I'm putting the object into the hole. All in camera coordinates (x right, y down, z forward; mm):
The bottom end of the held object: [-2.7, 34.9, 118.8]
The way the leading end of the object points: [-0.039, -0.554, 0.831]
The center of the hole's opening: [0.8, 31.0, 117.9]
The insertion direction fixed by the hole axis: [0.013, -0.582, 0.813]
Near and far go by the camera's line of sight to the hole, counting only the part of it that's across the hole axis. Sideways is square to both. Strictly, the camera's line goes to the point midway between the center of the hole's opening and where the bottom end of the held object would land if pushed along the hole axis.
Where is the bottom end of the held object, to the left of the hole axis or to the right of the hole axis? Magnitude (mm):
3 mm left

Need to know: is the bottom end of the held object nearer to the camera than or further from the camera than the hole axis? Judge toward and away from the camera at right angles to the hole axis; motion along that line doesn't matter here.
further

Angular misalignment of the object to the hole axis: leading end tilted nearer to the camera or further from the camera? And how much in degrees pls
2° further

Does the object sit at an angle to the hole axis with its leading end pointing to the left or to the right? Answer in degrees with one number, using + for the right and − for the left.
-3
